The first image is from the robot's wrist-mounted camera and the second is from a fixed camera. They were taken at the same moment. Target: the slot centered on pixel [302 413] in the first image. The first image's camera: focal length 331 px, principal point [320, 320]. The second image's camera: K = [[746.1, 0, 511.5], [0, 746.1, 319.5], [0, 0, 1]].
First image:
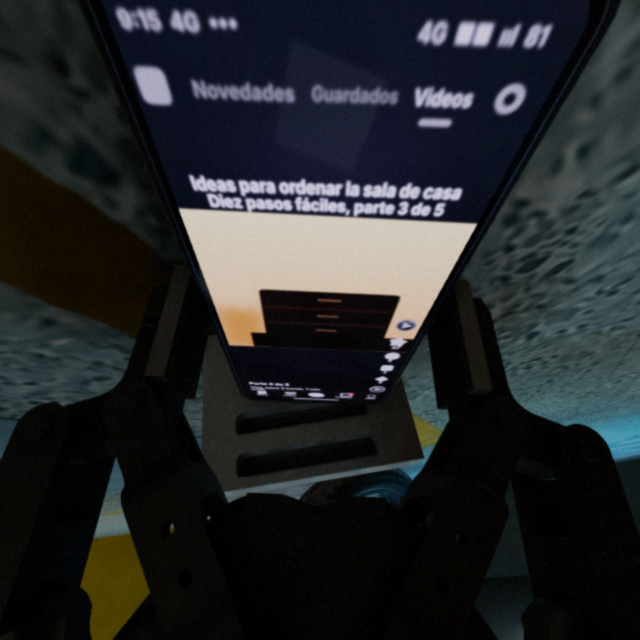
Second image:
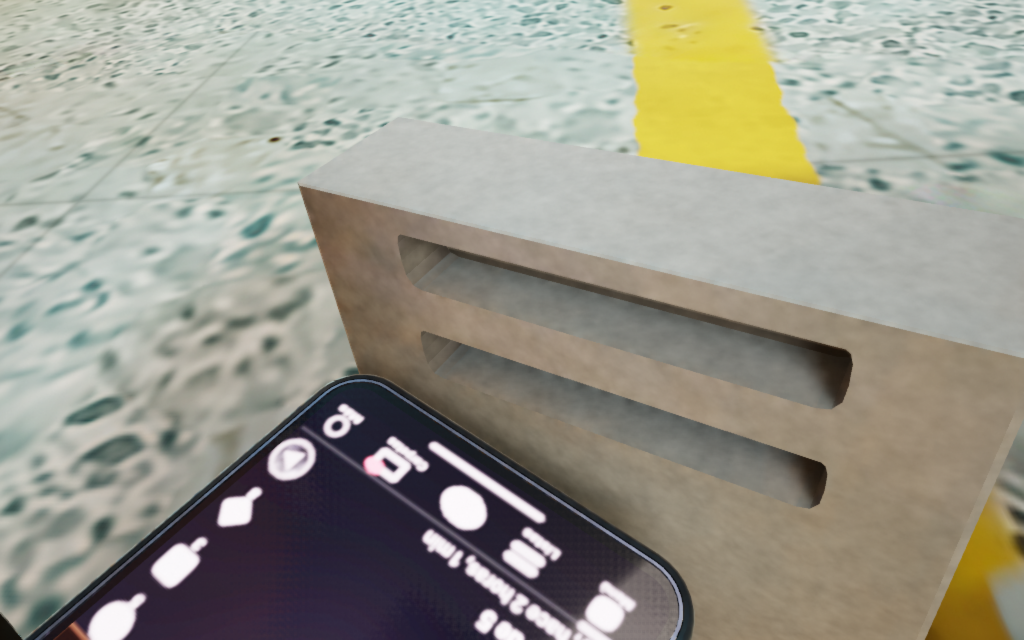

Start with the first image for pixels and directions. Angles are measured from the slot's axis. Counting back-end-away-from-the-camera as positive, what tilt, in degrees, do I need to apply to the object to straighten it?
-1.9 degrees

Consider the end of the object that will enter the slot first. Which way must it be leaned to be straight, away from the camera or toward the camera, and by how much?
Away from the camera, 1.9°

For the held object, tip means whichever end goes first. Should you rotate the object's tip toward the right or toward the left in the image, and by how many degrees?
Toward the right, 6.6°

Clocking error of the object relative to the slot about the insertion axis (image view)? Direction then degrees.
CW 9.6 deg

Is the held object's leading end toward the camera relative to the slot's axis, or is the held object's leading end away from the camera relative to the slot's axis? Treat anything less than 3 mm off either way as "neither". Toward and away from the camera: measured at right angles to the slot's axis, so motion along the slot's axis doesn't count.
Away

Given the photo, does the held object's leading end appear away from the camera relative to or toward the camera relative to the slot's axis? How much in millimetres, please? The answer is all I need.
Away, 3.9 mm
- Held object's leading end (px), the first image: [313, 395]
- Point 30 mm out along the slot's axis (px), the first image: [296, 398]
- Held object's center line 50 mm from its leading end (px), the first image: [317, 351]
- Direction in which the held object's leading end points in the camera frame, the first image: [-0.05, 0.56, 0.83]
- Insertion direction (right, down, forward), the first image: [0.05, 0.50, 0.86]
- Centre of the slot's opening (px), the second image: [596, 411]
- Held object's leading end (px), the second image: [516, 472]
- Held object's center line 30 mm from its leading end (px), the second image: [398, 608]
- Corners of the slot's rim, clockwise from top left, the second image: [418, 329], [830, 465], [818, 514], [428, 372]
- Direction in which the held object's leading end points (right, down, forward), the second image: [0.61, -0.58, 0.54]
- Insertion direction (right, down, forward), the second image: [0.53, -0.57, 0.63]
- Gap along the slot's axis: 14.6 mm
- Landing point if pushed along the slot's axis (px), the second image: [557, 417]
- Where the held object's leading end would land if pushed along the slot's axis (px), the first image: [315, 402]
